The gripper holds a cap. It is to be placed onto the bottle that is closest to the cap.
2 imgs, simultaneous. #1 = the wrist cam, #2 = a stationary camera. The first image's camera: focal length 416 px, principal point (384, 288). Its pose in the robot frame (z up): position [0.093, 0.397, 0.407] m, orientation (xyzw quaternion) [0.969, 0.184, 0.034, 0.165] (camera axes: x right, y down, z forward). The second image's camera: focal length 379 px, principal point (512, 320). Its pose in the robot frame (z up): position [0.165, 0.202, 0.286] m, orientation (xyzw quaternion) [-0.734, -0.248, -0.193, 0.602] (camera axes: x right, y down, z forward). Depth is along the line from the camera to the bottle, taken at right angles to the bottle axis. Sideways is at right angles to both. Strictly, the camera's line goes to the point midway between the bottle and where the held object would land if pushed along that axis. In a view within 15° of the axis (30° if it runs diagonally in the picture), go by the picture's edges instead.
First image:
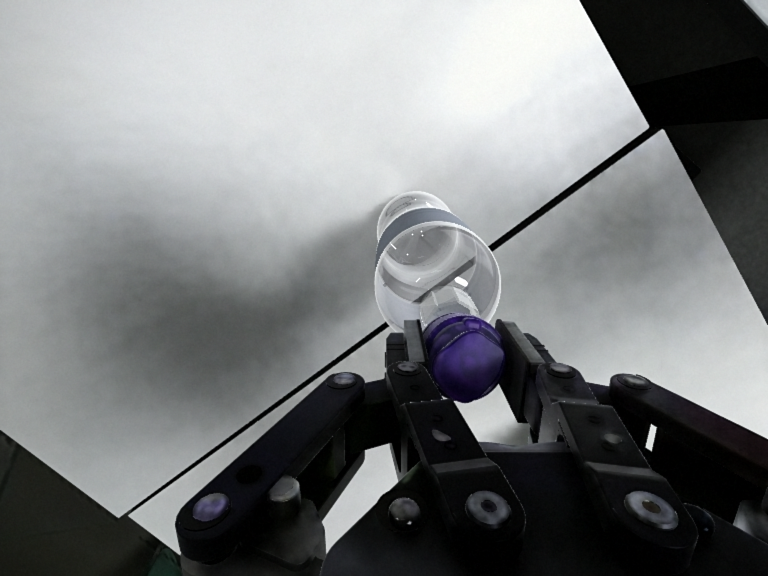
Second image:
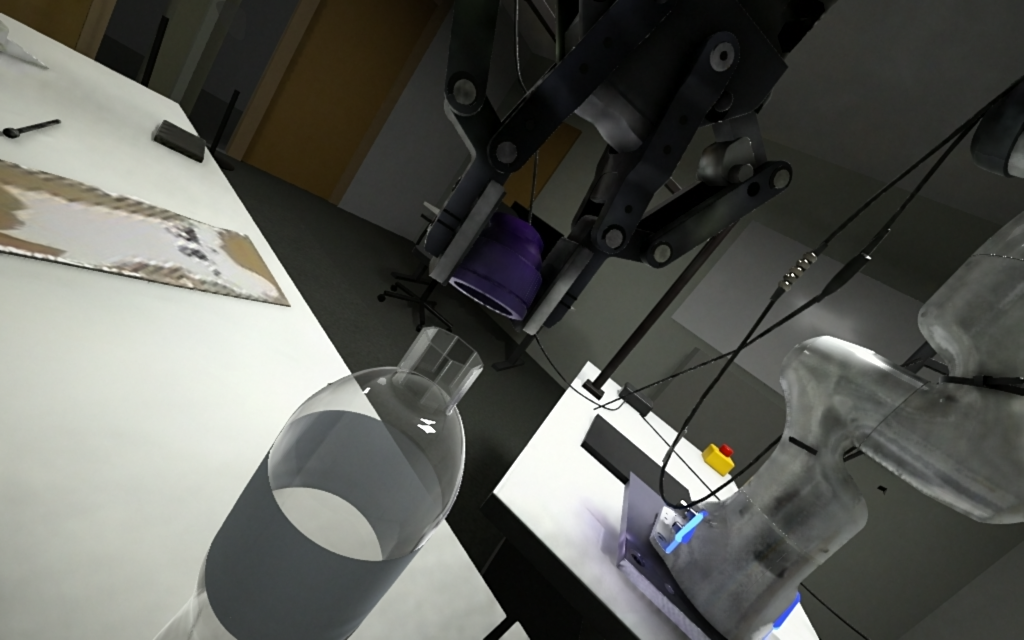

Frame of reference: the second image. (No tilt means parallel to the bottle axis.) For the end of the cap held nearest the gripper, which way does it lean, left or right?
left

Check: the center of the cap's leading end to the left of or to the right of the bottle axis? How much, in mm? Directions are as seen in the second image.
Left, 1.5 mm

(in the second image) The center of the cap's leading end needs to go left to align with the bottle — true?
No

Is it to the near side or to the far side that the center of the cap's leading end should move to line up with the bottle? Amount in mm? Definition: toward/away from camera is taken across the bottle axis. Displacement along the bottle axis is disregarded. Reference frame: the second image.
Far side, 1.3 mm

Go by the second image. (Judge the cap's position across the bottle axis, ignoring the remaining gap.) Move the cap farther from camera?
Yes

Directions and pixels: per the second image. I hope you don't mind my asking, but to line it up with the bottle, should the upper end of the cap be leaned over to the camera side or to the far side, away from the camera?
Camera side

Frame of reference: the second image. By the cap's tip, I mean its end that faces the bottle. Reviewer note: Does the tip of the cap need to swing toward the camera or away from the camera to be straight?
The tip needs to swing 18° away from the camera.
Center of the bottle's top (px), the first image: (452, 327)
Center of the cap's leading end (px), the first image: (456, 352)
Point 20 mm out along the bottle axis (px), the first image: (460, 348)
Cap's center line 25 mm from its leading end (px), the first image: (469, 364)
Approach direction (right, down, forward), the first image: [-0.01, -0.33, 0.94]
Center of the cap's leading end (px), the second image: (483, 299)
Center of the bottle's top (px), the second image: (454, 347)
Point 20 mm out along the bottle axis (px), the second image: (484, 304)
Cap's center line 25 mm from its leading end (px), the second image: (516, 240)
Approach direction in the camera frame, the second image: [-0.58, 0.79, 0.20]
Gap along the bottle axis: 21.5 mm
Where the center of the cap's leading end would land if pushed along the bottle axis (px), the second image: (450, 345)
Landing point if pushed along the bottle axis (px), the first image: (448, 329)
